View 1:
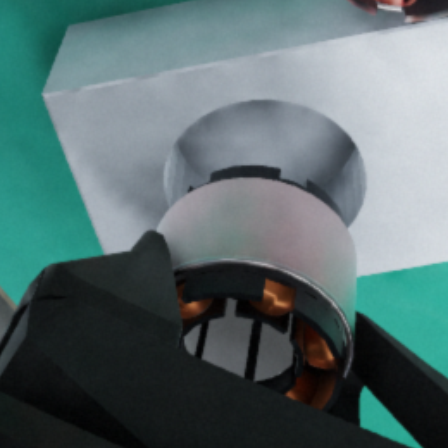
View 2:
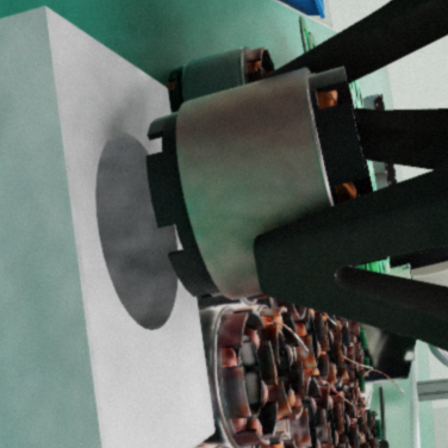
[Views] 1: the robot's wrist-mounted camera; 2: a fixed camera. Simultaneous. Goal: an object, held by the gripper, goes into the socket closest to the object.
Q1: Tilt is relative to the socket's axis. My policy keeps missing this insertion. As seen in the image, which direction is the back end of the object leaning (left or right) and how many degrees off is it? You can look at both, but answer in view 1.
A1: Left, 4 degrees
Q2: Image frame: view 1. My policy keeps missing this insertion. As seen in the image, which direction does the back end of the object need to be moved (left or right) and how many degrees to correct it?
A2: Right, 4 degrees
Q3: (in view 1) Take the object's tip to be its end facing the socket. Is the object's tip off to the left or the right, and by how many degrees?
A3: The right, 4°
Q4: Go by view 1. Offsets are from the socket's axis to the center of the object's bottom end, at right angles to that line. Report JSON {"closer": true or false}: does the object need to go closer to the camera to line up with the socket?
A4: {"closer": true}
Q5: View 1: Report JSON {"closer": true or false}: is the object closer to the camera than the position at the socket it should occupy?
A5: {"closer": false}
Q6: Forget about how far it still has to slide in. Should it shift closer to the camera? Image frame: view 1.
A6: Yes
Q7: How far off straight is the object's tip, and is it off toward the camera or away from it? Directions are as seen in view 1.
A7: 2°, away from the camera
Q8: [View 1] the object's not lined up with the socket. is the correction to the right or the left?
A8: to the right
